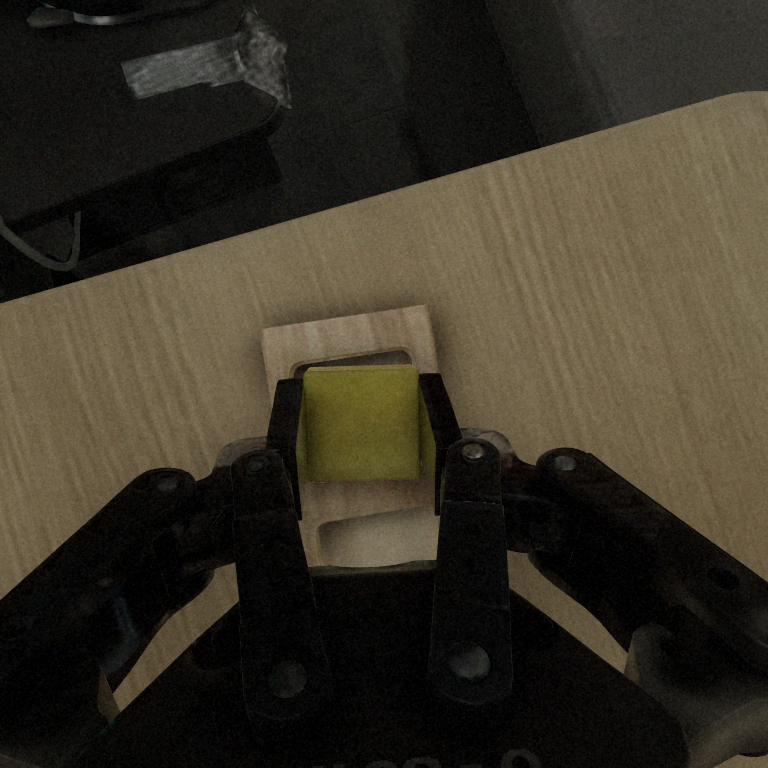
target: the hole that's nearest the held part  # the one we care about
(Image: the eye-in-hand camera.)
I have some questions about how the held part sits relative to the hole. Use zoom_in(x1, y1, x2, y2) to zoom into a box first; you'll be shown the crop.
zoom_in(270, 290, 540, 560)
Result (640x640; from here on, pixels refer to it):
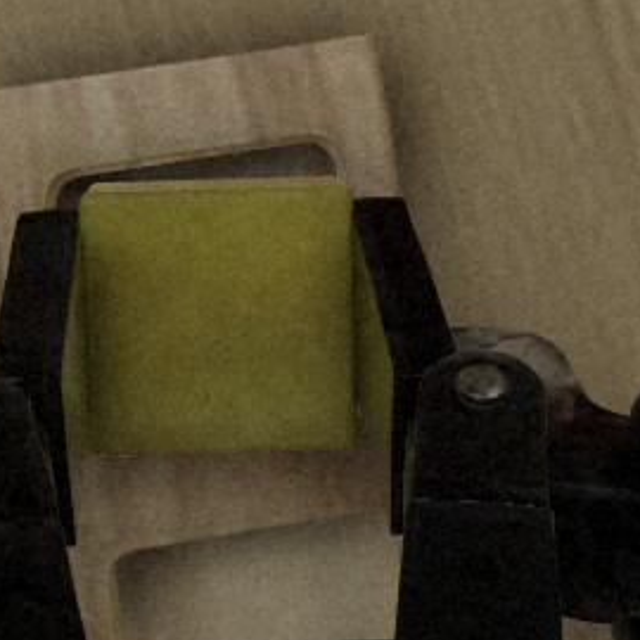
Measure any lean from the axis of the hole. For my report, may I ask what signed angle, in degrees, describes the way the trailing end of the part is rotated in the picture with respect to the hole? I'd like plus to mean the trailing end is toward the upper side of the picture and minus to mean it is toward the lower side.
-8°
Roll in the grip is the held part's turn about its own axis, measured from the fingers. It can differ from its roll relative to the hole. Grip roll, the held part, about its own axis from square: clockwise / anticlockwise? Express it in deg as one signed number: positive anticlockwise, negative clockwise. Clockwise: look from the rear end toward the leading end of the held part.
-1
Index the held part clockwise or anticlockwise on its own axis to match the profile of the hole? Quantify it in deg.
Anticlockwise, 7°
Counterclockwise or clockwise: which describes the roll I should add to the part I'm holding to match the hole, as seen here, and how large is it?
Counterclockwise, 7°.
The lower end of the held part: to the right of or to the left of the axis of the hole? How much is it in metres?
Right, 0.0005 m
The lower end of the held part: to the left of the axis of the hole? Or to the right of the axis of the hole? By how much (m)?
Right, 0.0005 m
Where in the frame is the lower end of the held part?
(218, 300)
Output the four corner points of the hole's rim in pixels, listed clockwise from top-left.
(41, 174), (339, 129), (384, 417), (85, 465)
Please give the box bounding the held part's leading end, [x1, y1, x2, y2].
[89, 174, 344, 424]
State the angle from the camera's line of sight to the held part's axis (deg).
9°
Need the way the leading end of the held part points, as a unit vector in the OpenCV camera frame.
[-0.05, -0.10, 0.99]
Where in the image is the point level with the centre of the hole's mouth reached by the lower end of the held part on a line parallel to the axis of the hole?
(217, 299)
